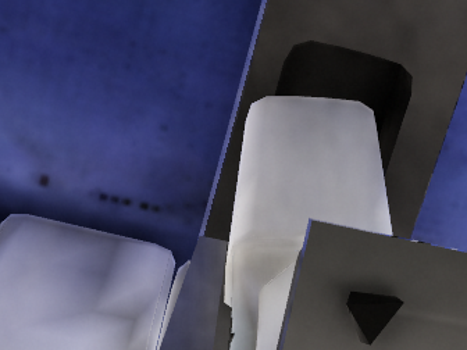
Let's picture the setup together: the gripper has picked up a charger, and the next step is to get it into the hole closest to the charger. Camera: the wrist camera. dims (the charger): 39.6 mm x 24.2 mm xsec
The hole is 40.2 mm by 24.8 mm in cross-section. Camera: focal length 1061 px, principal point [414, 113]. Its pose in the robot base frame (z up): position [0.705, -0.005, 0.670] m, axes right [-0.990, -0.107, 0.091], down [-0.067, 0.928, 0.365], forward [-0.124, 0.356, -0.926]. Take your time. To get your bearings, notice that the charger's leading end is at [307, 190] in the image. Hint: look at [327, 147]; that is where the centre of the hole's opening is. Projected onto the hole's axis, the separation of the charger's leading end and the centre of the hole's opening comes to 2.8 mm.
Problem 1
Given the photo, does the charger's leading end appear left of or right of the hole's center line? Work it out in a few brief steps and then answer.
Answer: Leading end at [307, 190], hole at [327, 147]
Gap along the axis ≈ 2.8 mm
Pushed straight in, it lands at [307, 184]
Its miss has a component of 21.1 px left
Scale that way ≈ 5.2 px/mm
Offset = 21.1 / 5.2 = 4.1 mm
So: left

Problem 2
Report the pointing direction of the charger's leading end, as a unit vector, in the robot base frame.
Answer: [0.00, -0.02, -1.00]

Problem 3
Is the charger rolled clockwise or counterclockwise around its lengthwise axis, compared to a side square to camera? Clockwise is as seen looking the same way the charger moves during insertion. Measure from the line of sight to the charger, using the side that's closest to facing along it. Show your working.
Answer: Across its leading end, its midline runs from [243, 187] to [369, 193]
Square to the camera, that would run from [243, 191] to [370, 190]
So it's rolled about 3° clockwise
So: clockwise

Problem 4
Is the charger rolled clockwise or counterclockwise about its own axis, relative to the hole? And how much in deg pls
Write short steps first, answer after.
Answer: Across its leading end, its midline runs from [243, 187] to [369, 193]
Matched to the hole, that would run from [245, 176] to [367, 205]
So it's rolled about 12° counterclockwise
So: 12° counterclockwise

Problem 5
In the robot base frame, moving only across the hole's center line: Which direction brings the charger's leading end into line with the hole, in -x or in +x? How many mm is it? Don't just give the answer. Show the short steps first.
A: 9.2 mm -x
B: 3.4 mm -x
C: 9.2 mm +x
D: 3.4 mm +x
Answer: Move right ≈ 4.1 mm, along [-1.00, -0.09, 0.00]
Move away from the camera ≈ -7.9 mm, along [-0.09, 1.00, 0.00]
x: 4.1 × -1.0 + -7.9 × -0.09 = -3.4 mm
So: B

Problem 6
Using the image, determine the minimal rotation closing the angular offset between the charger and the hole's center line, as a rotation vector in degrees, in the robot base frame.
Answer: [1, 0, 0]

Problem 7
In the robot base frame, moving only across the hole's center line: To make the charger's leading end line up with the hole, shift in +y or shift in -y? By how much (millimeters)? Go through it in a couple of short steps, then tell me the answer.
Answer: Move right ≈ 4.1 mm, along [-1.00, -0.09, 0.00]
Move away from the camera ≈ -7.9 mm, along [-0.09, 1.00, 0.00]
y: 4.1 × -0.09 + -7.9 × 1.0 = -8.3 mm
So: 8.3 mm -y

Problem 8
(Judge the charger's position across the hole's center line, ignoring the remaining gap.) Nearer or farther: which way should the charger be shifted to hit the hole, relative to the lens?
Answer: Nearer

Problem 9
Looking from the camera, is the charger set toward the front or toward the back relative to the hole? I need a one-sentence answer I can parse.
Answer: It is set toward the back.
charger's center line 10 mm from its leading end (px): [306, 215]
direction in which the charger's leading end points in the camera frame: [-0.09, -0.38, 0.92]
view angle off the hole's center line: 23°
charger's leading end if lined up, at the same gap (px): [327, 152]
